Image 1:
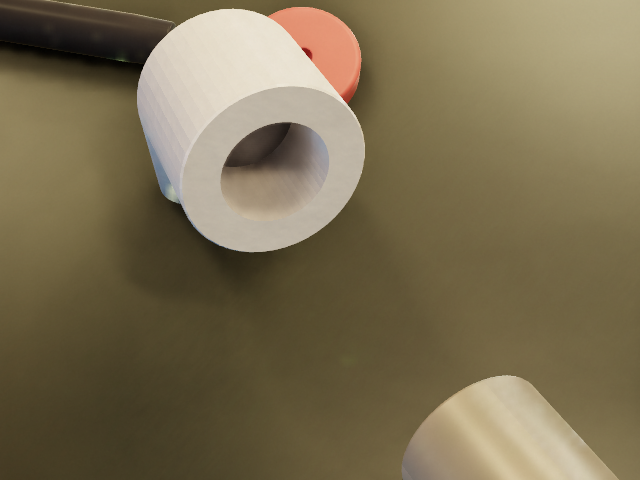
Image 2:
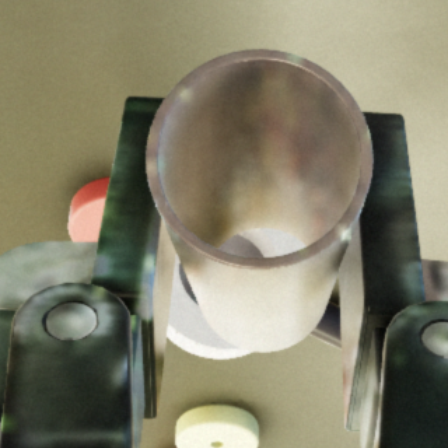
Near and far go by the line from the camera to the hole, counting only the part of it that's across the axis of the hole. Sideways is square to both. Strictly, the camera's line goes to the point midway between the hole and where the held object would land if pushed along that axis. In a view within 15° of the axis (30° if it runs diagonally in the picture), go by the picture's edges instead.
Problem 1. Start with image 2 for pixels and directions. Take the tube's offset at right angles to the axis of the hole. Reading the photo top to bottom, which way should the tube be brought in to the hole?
Toward the top
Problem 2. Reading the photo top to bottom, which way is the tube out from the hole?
Toward the bottom
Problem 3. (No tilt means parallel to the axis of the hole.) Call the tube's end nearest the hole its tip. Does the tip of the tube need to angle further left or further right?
Further left
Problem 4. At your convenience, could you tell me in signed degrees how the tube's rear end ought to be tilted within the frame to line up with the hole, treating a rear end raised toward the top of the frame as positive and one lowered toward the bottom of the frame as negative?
-2°
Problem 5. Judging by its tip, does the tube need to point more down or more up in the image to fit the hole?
up
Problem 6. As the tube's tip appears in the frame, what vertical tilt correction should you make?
Tip tilted up
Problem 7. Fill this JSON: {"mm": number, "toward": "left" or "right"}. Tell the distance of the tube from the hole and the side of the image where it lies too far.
{"mm": 0.6, "toward": "right"}
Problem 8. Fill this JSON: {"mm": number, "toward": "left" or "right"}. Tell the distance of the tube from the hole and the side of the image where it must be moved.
{"mm": 0.6, "toward": "left"}
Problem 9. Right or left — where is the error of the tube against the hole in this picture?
Right
